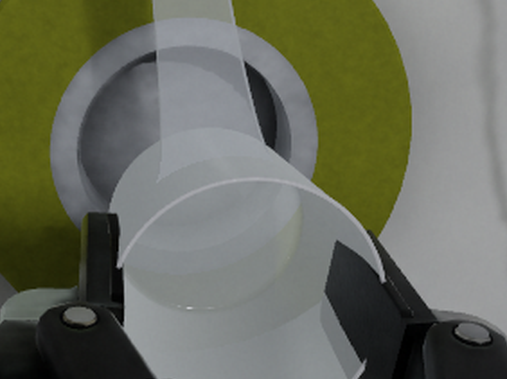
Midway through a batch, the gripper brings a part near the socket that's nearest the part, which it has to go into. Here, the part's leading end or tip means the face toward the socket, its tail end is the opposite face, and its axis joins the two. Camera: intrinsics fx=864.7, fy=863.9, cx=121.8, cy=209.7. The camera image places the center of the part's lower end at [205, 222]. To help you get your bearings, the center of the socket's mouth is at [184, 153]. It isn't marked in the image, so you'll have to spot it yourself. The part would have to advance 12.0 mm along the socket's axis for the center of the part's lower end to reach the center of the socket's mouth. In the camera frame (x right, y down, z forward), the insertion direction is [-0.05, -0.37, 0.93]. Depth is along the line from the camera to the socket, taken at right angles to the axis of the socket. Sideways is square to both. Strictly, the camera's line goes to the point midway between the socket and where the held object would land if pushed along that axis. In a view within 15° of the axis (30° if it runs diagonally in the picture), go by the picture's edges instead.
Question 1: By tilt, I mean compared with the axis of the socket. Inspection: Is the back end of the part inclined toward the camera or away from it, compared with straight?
The back end is inclined 4° toward the camera.
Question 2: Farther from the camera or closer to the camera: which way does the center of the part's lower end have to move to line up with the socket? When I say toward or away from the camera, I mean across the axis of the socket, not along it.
closer
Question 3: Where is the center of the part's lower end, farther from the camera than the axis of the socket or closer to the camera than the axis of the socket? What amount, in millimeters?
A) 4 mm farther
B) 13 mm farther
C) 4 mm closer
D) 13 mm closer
B
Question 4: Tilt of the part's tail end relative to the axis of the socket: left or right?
right
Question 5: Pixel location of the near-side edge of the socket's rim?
[147, 53]
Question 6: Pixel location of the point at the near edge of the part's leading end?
[171, 133]
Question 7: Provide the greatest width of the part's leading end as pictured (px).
196
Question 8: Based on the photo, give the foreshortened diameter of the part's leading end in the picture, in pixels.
183
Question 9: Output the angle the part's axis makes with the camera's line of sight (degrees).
20
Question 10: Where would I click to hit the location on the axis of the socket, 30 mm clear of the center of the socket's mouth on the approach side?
[202, 200]
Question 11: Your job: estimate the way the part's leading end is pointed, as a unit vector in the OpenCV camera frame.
[-0.05, -0.30, 0.95]
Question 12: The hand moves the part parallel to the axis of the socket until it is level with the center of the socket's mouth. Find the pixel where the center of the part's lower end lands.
[197, 202]
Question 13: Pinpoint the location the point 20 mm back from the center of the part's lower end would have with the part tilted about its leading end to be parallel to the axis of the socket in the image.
[219, 260]
